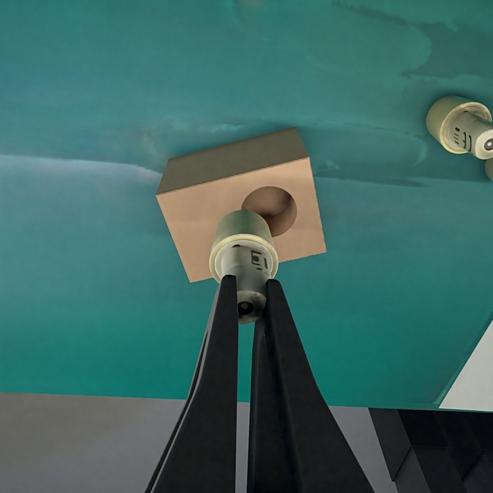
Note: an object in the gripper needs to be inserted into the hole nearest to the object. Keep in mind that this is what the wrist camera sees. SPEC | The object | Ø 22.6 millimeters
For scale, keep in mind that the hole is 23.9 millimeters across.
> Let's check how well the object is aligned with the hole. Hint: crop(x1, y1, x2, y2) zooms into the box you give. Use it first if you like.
crop(170, 110, 400, 340)
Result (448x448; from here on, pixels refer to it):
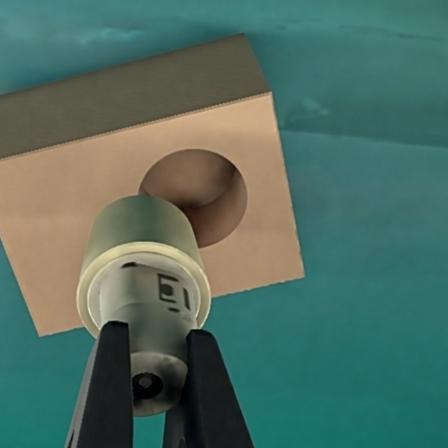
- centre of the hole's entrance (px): (192, 200)
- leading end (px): (141, 242)
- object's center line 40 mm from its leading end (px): (147, 381)
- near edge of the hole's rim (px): (187, 148)
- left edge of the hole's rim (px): (136, 206)
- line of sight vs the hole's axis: 27°
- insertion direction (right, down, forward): [-0.03, -0.52, 0.85]
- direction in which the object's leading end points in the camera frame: [-0.03, -0.53, 0.85]
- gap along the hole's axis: 26 mm
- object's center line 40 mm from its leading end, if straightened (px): (147, 379)
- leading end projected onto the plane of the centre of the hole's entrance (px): (138, 182)
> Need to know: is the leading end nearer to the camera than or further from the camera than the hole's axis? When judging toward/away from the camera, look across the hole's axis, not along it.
nearer
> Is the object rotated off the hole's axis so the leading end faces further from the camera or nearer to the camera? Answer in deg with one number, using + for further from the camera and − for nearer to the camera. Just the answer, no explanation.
-1
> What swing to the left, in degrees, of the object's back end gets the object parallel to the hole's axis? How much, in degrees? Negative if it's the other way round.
0
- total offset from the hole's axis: 12 mm
